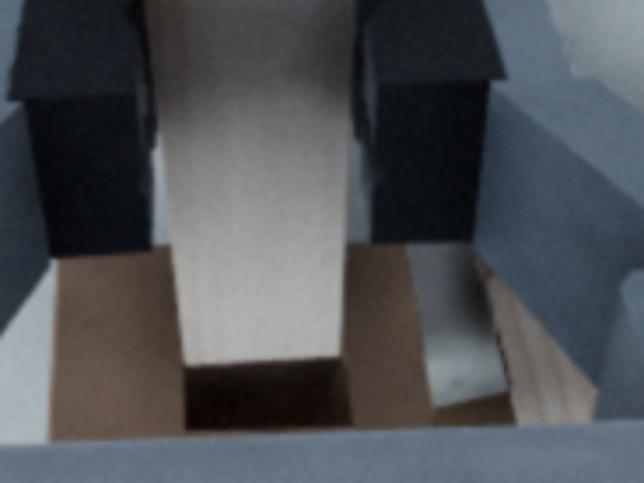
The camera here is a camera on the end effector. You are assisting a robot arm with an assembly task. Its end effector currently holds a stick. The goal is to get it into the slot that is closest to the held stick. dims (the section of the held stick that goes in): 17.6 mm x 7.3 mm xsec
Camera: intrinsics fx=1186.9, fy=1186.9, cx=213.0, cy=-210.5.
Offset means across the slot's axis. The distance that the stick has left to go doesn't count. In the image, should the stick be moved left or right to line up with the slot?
Right
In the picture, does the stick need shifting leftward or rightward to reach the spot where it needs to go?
It needs shifting rightward.
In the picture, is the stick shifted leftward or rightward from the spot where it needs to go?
It's shifted leftward.
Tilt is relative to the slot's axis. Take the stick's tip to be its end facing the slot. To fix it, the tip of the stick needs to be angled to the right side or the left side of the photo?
It needs to be angled to the left side.
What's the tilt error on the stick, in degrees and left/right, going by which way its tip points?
8° right
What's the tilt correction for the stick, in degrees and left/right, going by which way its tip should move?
8° left
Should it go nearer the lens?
Yes
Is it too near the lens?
No
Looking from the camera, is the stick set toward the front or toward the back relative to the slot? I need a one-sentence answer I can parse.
It is set toward the back.
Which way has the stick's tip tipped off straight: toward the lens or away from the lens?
Toward the lens, by 7°.
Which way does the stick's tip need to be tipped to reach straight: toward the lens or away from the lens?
Away from the lens, by 7°.
